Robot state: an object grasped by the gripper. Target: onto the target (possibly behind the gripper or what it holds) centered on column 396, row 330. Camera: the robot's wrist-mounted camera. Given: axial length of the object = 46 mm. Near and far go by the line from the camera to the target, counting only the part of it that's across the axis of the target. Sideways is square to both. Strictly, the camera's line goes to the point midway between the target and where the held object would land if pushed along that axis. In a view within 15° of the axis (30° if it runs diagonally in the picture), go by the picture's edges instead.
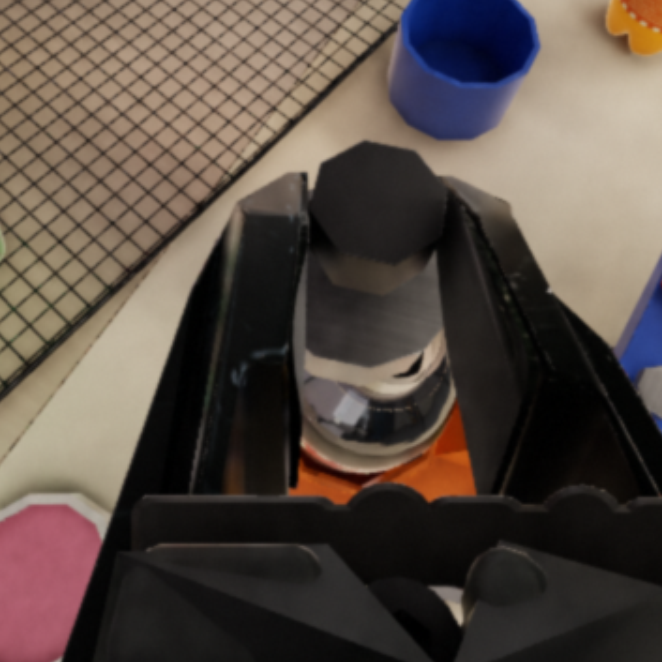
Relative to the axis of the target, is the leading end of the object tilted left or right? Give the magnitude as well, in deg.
Right, 1°
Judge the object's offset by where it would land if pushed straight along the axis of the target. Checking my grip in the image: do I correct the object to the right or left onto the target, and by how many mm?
Right, 12.1 mm
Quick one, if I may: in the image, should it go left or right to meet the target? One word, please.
right
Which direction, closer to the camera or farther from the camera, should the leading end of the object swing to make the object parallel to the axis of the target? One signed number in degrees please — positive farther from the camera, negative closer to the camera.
1
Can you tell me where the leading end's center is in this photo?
x=354, y=295
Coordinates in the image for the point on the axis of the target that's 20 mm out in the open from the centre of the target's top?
x=411, y=308
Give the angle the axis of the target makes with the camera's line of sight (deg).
16°
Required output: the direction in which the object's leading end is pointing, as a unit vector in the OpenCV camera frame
[-0.05, 0.44, 0.89]
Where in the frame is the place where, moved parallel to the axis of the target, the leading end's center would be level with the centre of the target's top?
x=349, y=308
